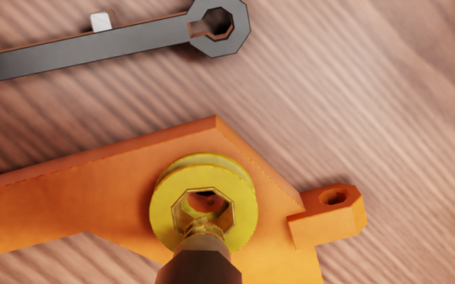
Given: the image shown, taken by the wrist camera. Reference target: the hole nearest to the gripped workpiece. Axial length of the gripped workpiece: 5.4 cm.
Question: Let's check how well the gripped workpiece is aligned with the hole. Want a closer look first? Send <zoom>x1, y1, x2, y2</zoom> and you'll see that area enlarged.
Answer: <zoom>130, 134, 280, 284</zoom>
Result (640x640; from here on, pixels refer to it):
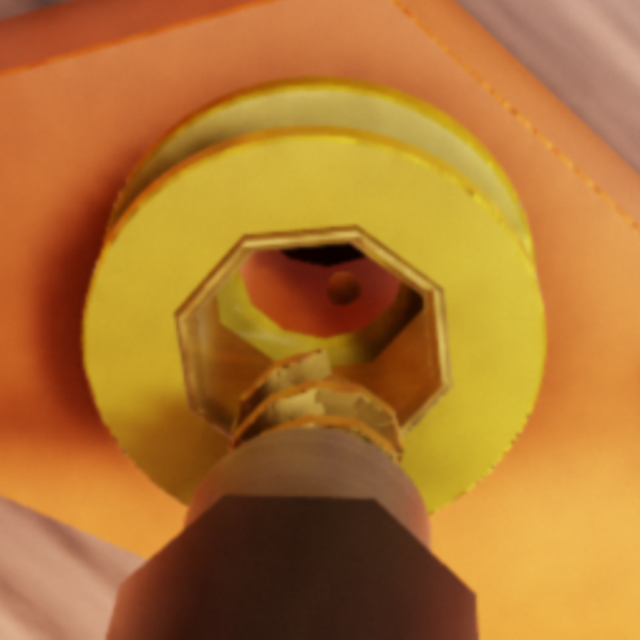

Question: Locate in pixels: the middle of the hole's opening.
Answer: (314, 352)

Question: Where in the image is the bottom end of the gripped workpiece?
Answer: (318, 420)

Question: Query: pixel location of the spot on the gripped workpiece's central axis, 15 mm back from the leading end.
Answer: (308, 531)

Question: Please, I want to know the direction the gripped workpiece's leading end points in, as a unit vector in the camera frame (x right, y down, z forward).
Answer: [-0.01, -0.28, 0.96]

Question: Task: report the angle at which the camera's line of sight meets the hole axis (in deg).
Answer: 31

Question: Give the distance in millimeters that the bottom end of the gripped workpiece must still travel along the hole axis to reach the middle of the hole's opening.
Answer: 2.0 mm

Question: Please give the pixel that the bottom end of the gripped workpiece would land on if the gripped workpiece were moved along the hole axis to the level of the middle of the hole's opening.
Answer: (319, 405)

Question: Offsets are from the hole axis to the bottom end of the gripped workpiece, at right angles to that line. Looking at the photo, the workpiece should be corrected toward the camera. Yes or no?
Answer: Yes

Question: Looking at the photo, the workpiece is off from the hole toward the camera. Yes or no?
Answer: No

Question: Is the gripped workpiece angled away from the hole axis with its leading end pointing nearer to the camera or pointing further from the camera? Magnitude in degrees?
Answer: 4° further

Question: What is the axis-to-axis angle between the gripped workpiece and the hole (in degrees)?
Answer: 4
